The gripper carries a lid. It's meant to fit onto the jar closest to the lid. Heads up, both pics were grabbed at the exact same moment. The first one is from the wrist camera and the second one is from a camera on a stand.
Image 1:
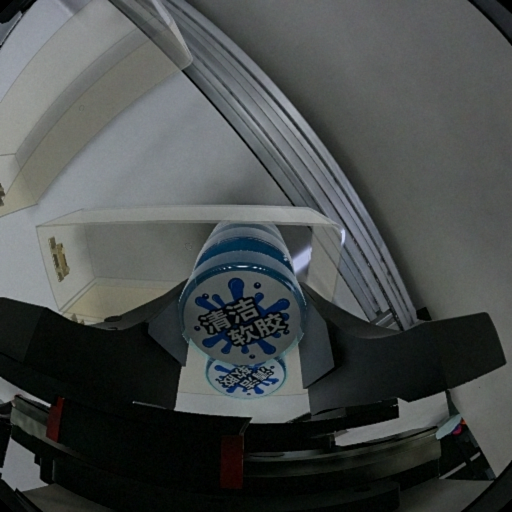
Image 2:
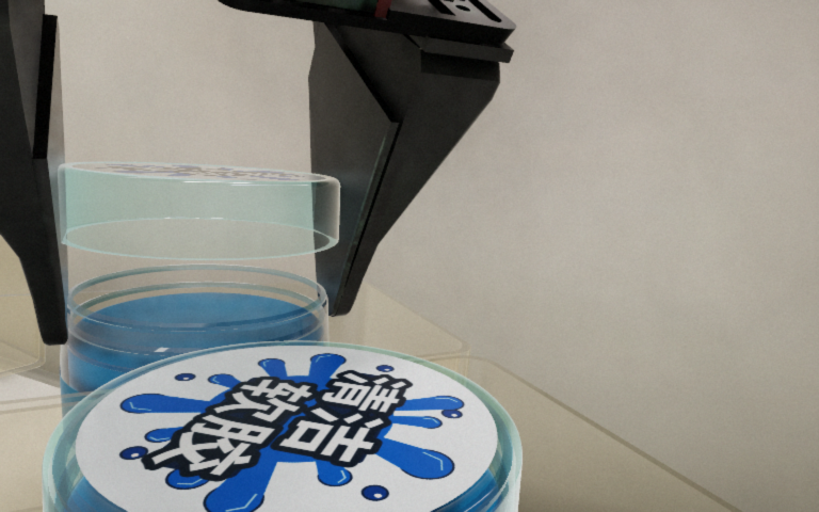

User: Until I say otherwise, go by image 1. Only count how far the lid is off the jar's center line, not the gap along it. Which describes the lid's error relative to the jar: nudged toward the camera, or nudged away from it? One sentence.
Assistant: It's nudged away from the camera.
